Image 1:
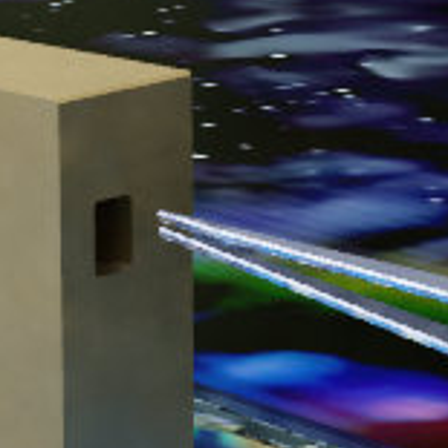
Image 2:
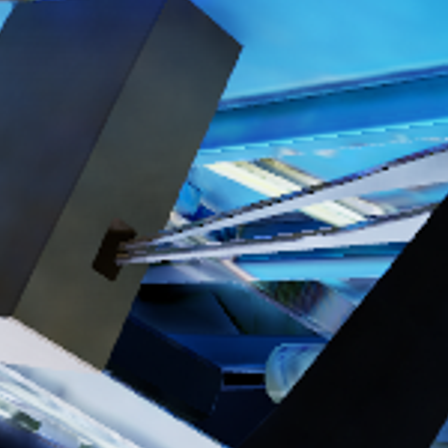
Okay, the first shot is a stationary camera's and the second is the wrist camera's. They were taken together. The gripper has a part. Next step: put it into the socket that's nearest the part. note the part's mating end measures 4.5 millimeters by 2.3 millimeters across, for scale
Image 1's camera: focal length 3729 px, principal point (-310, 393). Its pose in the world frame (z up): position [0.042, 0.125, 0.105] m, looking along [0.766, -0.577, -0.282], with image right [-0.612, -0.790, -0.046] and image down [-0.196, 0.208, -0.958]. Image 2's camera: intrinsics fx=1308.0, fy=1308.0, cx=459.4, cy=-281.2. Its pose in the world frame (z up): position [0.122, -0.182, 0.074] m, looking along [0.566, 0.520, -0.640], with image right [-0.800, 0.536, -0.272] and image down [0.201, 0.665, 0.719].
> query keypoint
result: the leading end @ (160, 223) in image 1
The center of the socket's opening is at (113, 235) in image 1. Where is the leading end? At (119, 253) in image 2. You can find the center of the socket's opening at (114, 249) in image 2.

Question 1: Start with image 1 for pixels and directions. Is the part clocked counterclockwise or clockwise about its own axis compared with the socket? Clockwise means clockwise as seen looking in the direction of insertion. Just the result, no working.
counterclockwise
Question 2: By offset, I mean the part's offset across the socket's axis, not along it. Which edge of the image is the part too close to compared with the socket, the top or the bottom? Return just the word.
top
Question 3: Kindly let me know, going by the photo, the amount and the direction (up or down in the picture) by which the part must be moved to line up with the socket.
Down, 1.8 mm
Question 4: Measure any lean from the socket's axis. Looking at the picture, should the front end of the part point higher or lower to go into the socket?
lower
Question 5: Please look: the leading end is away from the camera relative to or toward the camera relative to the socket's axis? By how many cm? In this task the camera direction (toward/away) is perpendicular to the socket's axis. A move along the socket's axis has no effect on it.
0.13 cm away
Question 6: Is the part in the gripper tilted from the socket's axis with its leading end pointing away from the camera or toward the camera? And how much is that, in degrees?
7° toward
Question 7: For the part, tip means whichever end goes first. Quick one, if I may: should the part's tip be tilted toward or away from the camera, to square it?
Away
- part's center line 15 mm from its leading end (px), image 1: (308, 270)
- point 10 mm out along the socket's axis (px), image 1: (201, 256)
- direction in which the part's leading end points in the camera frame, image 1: [-0.69, -0.28, 0.67]
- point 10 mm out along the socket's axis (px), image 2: (170, 251)
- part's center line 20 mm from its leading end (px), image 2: (234, 231)
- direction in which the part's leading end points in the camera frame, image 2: [-0.77, 0.34, 0.54]
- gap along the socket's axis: 0.36 cm
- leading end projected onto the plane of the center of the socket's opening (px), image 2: (99, 252)
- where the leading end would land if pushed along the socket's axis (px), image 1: (129, 216)
